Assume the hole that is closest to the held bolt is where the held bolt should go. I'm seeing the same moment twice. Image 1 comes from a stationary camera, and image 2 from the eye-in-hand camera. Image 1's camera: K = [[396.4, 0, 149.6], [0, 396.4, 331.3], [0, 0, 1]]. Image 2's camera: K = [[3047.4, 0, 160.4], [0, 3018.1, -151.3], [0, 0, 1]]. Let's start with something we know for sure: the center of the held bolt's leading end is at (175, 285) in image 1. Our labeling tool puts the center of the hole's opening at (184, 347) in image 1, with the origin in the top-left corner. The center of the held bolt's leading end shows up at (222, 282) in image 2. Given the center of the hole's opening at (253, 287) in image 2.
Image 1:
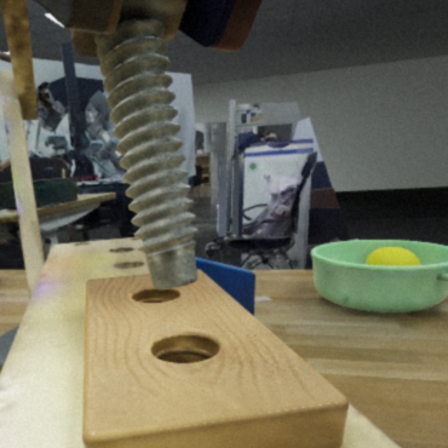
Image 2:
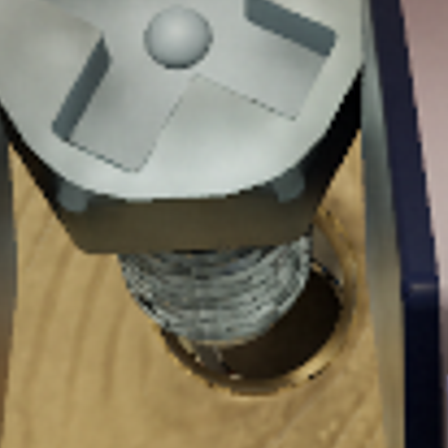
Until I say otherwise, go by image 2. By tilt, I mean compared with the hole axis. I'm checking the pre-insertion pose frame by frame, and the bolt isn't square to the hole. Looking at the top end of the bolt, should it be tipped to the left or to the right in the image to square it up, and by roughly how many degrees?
To the right, about 2°

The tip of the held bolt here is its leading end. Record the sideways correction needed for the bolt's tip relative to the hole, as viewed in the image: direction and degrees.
Left, 2°

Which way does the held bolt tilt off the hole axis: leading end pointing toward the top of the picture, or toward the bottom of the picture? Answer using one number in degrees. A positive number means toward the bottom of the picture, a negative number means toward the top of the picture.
12

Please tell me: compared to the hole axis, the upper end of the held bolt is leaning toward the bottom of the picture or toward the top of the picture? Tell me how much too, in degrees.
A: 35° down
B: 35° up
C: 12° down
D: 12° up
D

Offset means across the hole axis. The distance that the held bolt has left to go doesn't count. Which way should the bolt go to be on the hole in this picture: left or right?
right

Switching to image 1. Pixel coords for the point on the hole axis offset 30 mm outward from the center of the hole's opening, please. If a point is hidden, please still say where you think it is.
(179, 187)

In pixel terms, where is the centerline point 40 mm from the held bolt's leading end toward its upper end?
(130, 42)

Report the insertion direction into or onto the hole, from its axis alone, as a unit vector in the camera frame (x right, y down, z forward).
[0.06, 0.92, 0.38]

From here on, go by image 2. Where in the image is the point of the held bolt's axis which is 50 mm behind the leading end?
(173, 13)

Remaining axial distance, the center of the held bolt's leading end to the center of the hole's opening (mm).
13.2 mm

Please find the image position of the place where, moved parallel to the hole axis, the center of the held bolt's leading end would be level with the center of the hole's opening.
(225, 291)

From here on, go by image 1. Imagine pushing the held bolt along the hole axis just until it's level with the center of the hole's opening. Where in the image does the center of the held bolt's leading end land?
(178, 350)

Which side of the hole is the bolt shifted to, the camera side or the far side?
The camera side, 1.3 mm.

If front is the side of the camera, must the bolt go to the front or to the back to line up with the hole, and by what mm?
To the back, 1.3 mm.
